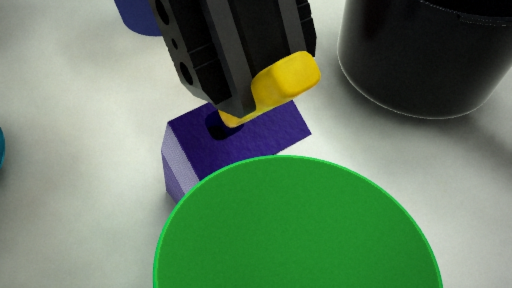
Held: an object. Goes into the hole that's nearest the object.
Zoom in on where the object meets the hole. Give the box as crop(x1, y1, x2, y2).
crop(180, 40, 310, 170)
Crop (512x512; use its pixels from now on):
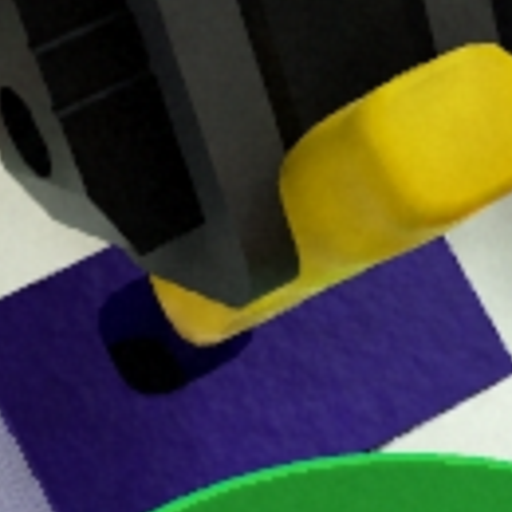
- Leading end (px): (219, 280)
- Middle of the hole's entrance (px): (175, 324)
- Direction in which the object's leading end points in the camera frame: [-0.32, 0.11, 0.94]
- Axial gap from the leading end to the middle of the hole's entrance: 13 mm
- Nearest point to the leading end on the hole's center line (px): (204, 287)
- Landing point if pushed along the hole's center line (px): (190, 318)
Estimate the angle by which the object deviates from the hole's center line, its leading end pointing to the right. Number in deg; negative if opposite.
-4.3
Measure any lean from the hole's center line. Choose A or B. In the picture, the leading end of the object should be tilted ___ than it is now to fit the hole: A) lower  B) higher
A
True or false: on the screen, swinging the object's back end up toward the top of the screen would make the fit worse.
False
